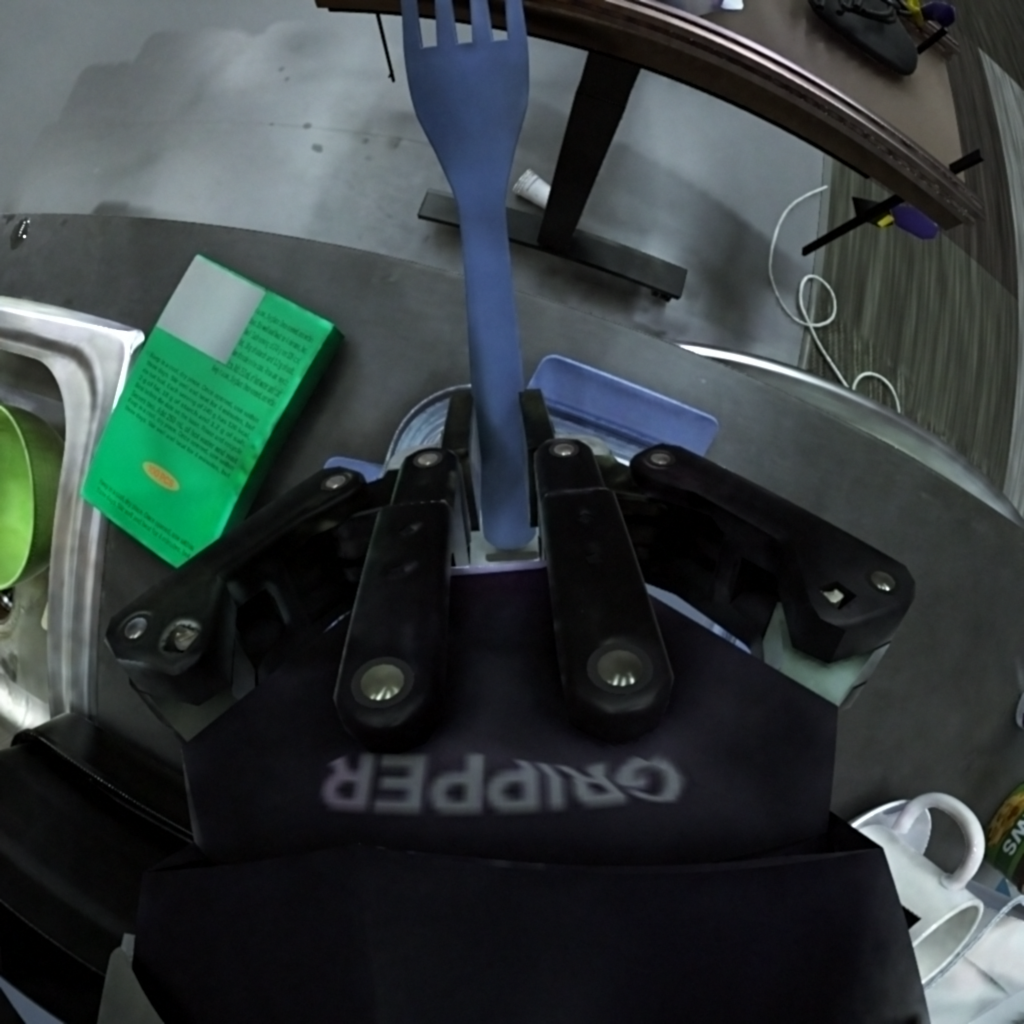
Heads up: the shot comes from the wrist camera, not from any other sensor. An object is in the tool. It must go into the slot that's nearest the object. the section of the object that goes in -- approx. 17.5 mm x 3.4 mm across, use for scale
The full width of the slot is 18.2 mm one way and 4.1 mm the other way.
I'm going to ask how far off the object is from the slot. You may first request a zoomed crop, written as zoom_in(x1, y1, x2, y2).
zoom_in(380, 420, 570, 610)
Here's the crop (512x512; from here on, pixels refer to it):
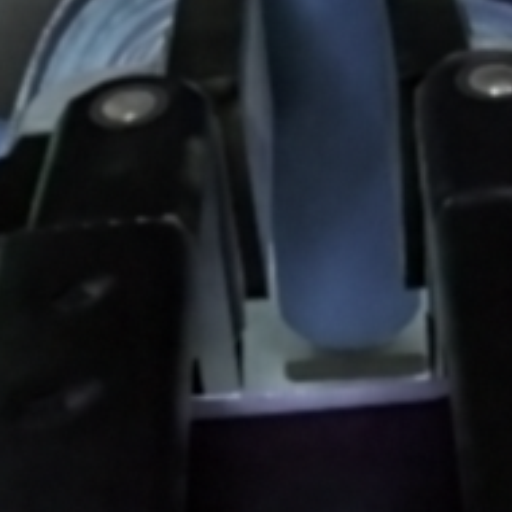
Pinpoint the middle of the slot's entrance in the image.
(356, 367)
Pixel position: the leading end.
(354, 343)
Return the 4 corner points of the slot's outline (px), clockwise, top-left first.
(282, 360), (426, 352), (430, 374), (283, 383)
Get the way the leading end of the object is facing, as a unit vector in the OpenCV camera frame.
[0.07, 0.78, 0.62]
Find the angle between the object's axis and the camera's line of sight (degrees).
48.0
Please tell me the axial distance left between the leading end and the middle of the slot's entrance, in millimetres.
2.6
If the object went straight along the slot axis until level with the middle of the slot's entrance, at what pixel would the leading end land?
(354, 359)
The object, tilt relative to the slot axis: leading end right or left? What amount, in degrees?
3.2° right
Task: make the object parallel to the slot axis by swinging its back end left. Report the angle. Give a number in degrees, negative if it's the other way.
-3.2
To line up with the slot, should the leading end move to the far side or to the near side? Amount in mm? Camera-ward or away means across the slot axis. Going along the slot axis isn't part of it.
1.6 mm to the near side
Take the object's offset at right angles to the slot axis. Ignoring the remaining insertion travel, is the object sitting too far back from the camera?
Yes.
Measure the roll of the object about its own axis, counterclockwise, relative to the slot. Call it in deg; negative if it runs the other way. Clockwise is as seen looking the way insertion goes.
-1.3
